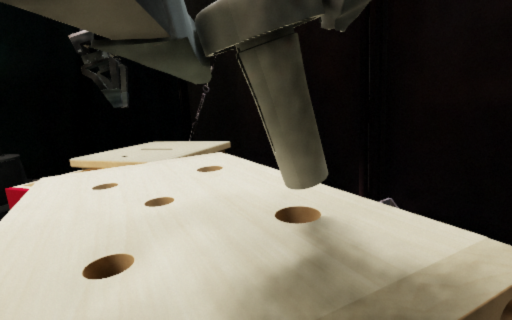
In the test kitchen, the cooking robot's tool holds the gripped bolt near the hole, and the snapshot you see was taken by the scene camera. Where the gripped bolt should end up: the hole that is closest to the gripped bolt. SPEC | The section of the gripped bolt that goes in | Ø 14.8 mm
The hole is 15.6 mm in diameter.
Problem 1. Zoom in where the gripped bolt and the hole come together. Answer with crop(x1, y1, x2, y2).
crop(190, 10, 500, 320)
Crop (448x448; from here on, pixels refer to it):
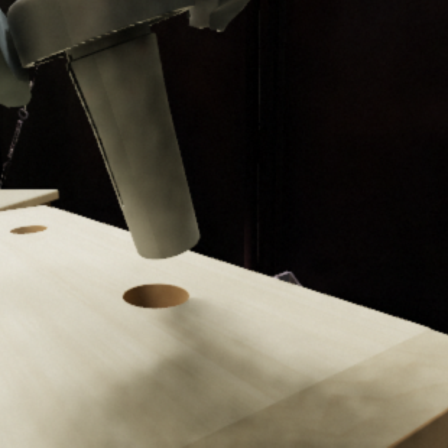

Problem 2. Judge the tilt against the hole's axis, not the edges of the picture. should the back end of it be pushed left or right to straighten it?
right

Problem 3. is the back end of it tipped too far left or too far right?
left

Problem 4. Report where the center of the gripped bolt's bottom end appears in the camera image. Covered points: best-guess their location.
(168, 243)

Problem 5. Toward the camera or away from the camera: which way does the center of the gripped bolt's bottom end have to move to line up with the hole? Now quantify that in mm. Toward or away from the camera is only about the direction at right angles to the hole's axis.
away, 3 mm

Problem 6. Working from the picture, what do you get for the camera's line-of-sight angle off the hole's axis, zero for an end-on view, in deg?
68 deg

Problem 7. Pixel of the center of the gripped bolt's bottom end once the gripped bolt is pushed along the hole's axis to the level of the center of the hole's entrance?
(170, 299)

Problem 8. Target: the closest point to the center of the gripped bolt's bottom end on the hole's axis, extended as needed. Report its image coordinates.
(153, 241)

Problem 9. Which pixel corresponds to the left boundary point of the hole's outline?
(122, 295)

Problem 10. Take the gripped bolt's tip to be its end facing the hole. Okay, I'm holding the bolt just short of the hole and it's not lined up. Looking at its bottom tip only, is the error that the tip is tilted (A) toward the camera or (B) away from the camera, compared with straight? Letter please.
B

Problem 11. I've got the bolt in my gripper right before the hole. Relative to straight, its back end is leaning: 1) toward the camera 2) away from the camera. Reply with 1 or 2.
1

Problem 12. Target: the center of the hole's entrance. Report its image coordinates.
(155, 295)

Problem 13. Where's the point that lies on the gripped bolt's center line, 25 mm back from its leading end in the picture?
(136, 137)

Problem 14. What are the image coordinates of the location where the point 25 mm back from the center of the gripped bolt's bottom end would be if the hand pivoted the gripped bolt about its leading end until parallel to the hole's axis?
(164, 130)

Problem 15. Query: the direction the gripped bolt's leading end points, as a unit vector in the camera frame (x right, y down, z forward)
[0.32, 0.89, 0.32]
